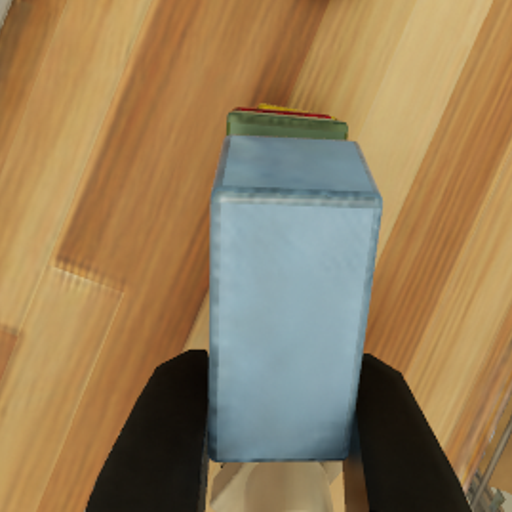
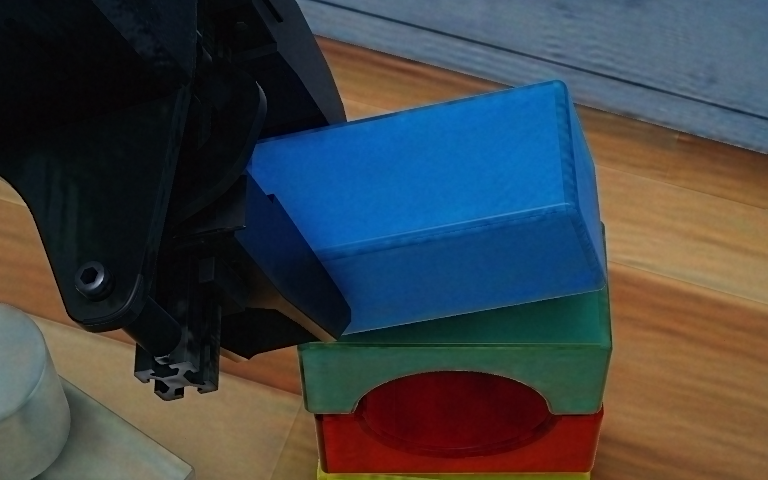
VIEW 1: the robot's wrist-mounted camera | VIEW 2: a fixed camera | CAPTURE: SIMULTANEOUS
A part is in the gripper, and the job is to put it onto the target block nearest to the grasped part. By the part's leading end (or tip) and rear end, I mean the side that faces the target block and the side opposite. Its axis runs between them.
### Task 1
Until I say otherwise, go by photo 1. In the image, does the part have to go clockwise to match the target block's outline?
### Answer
Yes.
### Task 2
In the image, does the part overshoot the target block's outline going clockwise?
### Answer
No.
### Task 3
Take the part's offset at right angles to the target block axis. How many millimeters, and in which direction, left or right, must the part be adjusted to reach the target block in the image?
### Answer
0.7 mm, left
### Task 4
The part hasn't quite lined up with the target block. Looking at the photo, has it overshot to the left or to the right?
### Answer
It has overshot to the right.
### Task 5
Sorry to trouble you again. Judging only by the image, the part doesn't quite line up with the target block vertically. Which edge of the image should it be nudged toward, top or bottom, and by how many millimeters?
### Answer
Top, 1.9 mm
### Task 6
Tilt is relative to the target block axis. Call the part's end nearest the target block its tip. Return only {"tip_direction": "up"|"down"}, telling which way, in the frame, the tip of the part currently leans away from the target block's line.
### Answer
{"tip_direction": "up"}
